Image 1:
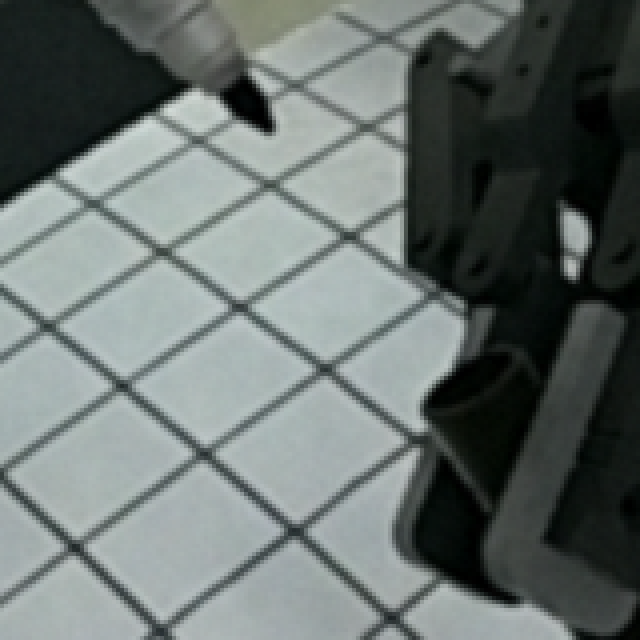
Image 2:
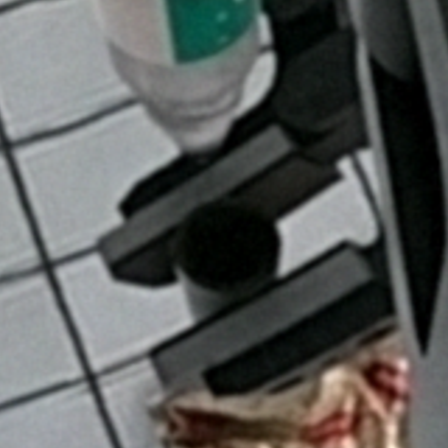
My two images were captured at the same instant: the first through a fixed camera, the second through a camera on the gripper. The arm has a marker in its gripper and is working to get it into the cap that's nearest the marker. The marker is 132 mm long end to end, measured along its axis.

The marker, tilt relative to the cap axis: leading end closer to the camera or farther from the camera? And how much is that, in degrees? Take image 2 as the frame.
2° closer

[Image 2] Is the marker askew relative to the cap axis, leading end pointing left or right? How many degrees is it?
1° right

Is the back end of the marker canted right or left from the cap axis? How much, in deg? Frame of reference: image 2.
1° left

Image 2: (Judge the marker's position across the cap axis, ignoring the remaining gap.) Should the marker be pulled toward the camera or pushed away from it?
pushed

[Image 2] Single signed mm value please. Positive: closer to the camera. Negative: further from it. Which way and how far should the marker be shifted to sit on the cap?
-2.5

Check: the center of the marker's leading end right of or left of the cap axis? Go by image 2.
Left

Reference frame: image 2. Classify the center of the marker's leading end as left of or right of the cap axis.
Left

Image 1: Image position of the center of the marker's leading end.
(273, 133)

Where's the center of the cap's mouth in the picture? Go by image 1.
(469, 380)

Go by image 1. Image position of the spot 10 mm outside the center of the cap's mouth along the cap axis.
(426, 317)

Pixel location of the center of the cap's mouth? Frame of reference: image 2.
(226, 243)

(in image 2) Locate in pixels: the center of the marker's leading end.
(201, 156)

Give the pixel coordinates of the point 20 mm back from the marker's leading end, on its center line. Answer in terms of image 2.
(189, 80)

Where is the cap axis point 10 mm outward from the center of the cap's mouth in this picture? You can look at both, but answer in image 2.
(225, 220)

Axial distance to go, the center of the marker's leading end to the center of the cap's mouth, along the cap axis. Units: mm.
39.9 mm

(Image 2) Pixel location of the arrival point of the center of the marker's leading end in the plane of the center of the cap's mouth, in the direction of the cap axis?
(213, 259)

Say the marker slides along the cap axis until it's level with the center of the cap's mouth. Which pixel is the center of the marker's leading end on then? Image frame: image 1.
(461, 394)

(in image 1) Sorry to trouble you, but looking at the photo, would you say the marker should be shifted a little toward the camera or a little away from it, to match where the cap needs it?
away

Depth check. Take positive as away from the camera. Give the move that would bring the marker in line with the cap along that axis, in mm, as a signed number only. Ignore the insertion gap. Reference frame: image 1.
+2.8
